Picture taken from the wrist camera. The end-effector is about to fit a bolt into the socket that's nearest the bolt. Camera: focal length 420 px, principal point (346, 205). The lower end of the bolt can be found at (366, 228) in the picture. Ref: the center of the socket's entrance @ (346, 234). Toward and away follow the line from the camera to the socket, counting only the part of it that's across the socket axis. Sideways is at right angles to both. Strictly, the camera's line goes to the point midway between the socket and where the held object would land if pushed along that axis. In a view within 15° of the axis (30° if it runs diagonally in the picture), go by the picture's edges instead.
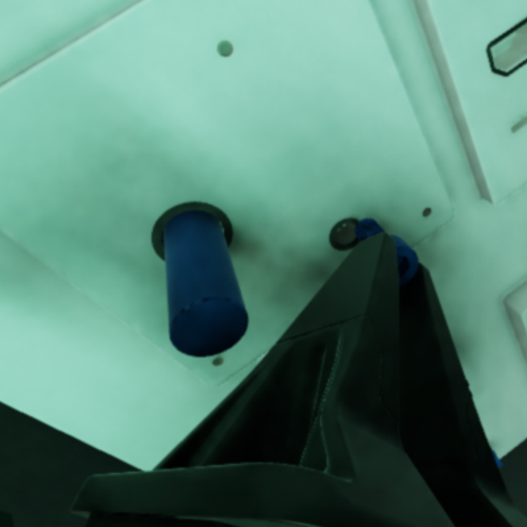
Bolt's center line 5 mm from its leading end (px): (370, 234)
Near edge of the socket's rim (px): (339, 226)
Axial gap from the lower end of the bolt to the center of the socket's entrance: 4.3 mm
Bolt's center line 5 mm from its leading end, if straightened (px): (372, 236)
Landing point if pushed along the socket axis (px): (360, 222)

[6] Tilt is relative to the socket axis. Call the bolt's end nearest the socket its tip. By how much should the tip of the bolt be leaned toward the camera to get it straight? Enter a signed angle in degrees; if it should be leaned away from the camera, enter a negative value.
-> 11°

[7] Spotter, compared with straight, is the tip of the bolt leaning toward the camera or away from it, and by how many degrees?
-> Away from the camera, 11°

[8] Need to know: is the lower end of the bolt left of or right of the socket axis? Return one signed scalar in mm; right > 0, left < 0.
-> 6.3

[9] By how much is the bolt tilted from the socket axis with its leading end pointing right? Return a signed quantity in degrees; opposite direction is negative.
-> 1

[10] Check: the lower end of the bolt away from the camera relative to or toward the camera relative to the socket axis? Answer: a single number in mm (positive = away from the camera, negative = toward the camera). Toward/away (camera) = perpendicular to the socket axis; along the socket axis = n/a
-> 0.0
